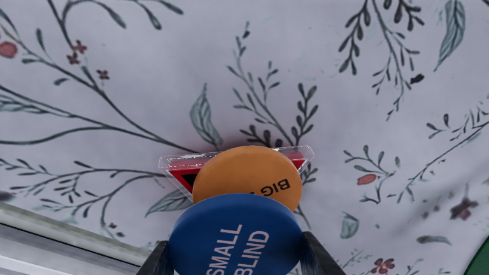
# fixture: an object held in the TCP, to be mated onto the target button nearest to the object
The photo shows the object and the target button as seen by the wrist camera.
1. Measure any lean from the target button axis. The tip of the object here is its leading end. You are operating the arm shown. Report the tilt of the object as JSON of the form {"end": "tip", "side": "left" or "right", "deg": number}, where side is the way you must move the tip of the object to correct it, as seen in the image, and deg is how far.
{"end": "tip", "side": "left", "deg": 4}
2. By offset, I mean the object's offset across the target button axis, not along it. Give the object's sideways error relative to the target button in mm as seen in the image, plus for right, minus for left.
-7.6 mm
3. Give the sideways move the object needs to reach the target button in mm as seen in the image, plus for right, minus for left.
+7.6 mm
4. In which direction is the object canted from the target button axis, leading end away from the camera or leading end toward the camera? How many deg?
0 deg
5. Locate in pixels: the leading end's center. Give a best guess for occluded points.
(236, 240)
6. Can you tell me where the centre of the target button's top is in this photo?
(248, 198)
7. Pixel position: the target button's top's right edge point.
(303, 189)
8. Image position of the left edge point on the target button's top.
(192, 207)
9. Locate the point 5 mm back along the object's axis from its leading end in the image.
(236, 252)
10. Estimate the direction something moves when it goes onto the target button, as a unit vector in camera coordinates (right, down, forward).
[-0.12, -0.52, 0.84]
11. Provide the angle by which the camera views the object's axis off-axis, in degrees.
52 deg
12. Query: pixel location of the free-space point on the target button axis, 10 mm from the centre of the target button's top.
(252, 215)
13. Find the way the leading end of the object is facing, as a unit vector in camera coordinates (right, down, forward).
[-0.06, -0.53, 0.84]
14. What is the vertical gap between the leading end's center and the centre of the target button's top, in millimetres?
21.1 mm
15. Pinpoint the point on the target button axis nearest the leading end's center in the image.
(256, 238)
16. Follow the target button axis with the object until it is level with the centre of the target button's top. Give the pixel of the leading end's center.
(231, 200)
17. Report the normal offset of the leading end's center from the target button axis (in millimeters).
7.6 mm
